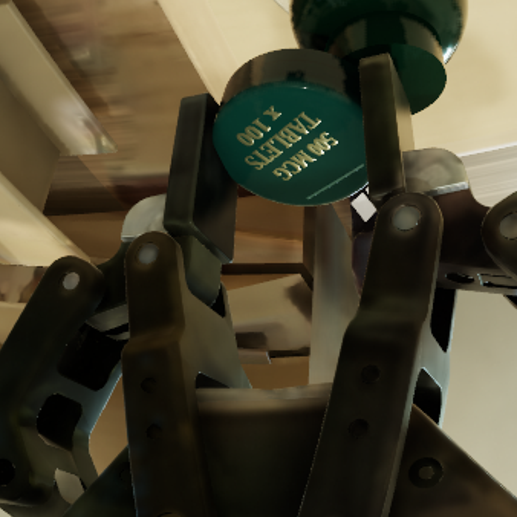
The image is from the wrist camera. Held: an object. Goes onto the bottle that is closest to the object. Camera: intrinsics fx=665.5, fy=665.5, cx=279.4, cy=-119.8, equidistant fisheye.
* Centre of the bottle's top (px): (386, 84)
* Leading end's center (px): (302, 113)
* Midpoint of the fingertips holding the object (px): (295, 96)
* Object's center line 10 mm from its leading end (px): (297, 140)
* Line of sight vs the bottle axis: 51°
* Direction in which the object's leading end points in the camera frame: [0.14, -0.34, 0.93]
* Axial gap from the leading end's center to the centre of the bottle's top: 6.6 mm
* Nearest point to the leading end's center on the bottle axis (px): (387, 105)
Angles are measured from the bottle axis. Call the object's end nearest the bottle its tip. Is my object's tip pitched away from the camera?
Yes.
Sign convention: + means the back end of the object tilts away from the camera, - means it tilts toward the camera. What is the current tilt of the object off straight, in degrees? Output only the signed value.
-13
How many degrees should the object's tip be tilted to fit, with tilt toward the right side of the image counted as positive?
-5°
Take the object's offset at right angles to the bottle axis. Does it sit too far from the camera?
Yes.
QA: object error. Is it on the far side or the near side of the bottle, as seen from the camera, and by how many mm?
Far side, 1.7 mm
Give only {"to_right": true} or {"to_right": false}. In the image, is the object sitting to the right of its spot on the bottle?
{"to_right": false}
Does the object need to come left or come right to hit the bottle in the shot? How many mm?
Right, 20.6 mm
